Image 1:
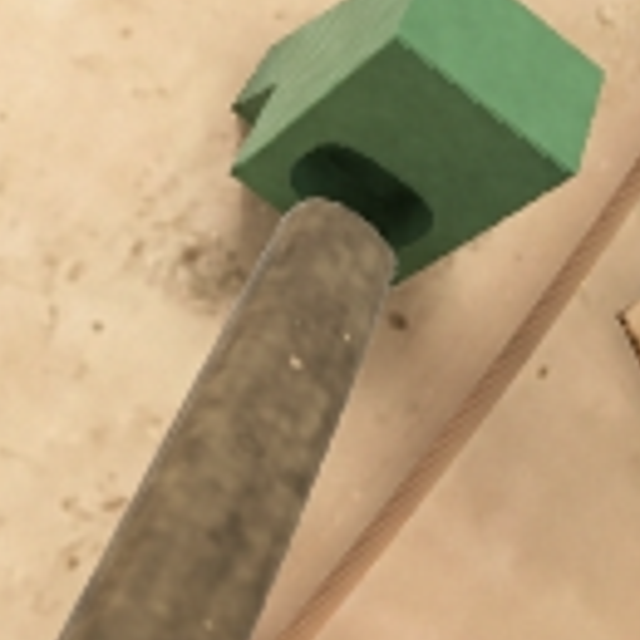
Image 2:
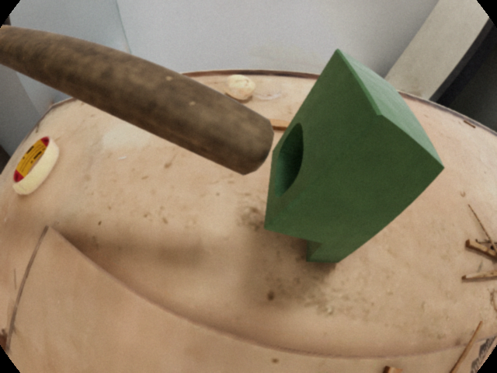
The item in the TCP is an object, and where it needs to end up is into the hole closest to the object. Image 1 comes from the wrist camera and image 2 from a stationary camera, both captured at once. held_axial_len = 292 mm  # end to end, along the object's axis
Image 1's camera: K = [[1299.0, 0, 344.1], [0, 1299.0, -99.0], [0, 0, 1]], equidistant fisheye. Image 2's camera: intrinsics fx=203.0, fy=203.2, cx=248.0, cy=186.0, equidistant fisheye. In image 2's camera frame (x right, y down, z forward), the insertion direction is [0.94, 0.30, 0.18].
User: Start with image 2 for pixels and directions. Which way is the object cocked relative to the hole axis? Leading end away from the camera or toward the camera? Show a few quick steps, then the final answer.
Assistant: If it were straight, the object would be seen about 79° from end-on
It's seen about 75° from end-on
Its back end leans 79 - 75 = 4° toward the camera, so its leading end points away from the camera
Answer: Away
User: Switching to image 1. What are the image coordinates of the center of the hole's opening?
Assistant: (360, 198)
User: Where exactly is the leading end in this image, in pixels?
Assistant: (342, 235)
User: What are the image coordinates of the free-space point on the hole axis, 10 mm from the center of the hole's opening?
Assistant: (344, 234)
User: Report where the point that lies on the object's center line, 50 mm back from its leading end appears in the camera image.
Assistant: (260, 417)
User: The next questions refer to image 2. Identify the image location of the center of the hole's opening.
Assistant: (288, 158)
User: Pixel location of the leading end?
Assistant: (263, 150)
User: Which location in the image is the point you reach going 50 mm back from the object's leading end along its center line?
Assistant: (146, 93)
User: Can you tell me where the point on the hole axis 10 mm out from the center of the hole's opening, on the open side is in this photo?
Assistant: (264, 150)
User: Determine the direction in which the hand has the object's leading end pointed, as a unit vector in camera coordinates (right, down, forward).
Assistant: [0.87, 0.41, 0.27]
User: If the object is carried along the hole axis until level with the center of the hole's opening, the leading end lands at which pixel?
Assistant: (287, 159)
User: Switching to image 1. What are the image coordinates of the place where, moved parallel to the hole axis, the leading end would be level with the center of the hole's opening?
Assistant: (358, 199)
